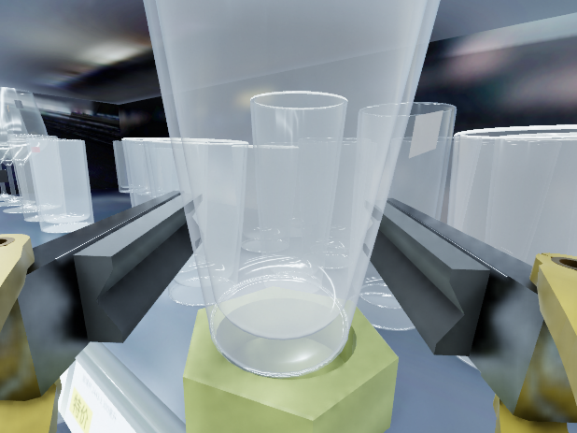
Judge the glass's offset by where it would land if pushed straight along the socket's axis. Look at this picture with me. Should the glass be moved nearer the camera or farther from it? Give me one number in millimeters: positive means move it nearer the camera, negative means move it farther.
-6.1 mm
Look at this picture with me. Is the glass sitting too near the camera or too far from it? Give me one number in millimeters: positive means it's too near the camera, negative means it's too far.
+6.1 mm
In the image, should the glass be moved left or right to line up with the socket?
Right
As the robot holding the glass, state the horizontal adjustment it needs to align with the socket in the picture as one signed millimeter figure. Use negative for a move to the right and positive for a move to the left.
-3.2 mm
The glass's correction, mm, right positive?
3.2 mm
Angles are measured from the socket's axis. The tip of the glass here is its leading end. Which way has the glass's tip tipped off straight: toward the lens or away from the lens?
Away from the lens, by 13.9°.
